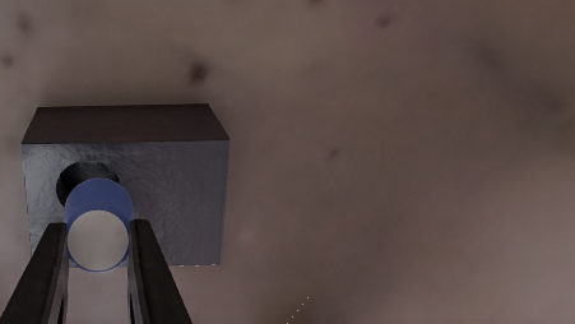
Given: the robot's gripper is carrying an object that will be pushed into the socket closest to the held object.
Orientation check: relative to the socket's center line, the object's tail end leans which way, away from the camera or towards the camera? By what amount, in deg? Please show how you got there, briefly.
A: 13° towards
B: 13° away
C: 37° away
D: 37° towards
If it were straight, the object would be seen about 38° from end-on
It's seen about 25° from end-on
Its tail end leans 38 - 25 = 13° towards the camera, so its leading end points away from the camera
Answer: A
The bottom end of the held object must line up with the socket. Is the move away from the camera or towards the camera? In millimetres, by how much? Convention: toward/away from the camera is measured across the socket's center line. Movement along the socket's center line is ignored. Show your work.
Leading end at (98, 211), socket at (88, 189)
Gap along the axis ≈ 13.3 mm
Pushed straight in, it lands at (100, 183)
Its miss has a component of 6.3 px towards the camera
Scale that way ≈ 2.72 px/mm
Offset = 6.3 / 2.72 = 2.3 mm
Answer: Away, 2.3 mm
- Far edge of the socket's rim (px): (86, 217)
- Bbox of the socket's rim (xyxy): [55, 160, 120, 217]
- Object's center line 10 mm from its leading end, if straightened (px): (97, 237)
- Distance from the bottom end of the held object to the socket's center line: 4.3 mm
